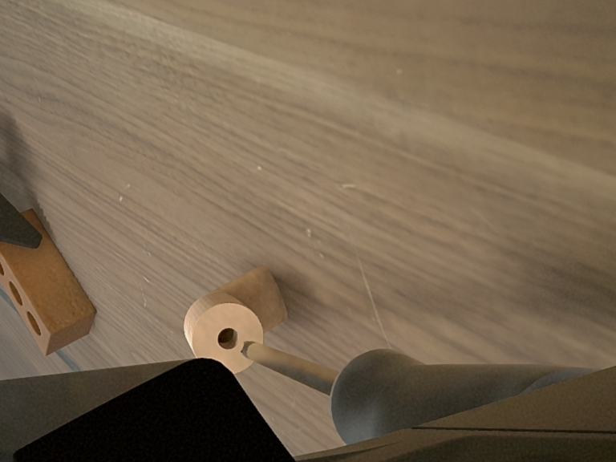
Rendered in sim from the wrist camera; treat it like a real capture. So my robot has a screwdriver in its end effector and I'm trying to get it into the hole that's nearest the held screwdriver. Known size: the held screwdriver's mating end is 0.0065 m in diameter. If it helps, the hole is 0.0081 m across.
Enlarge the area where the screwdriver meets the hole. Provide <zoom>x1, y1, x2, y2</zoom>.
<zoom>200, 290, 300, 390</zoom>
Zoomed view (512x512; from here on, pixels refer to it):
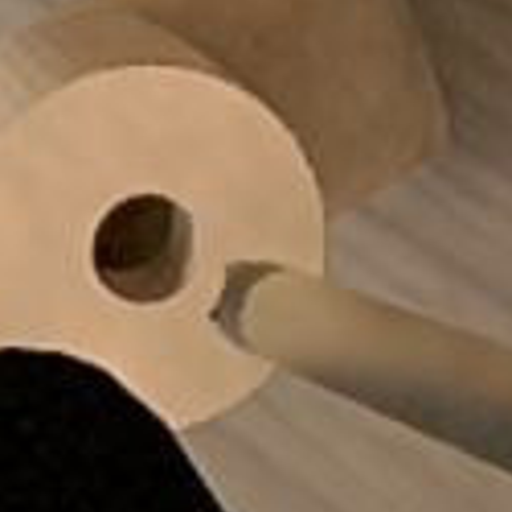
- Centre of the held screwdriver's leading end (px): [235, 296]
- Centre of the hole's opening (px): [146, 249]
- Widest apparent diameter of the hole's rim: 112 px
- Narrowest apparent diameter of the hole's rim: 106 px
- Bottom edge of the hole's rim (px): [146, 304]
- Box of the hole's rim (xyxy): [91, 193, 200, 304]
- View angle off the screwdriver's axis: 16 deg
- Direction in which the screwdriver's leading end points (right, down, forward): [-0.35, 0.05, 0.94]
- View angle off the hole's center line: 13 deg
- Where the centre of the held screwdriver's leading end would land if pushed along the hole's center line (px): [221, 281]
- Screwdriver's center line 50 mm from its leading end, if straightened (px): [382, 457]
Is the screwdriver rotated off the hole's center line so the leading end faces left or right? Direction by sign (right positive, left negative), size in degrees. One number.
-5
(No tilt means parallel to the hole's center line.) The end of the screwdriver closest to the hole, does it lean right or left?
It leans left.
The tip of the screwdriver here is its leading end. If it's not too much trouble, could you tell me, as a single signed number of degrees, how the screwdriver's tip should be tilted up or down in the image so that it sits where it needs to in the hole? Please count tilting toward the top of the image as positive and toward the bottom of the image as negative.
+4°
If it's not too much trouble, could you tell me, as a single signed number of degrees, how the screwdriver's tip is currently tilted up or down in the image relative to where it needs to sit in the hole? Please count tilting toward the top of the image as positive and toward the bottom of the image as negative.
-4°
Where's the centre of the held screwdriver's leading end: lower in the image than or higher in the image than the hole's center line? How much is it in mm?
Lower, 2.7 mm
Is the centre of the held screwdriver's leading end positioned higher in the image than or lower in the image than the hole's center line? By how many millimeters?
Lower, 2.7 mm
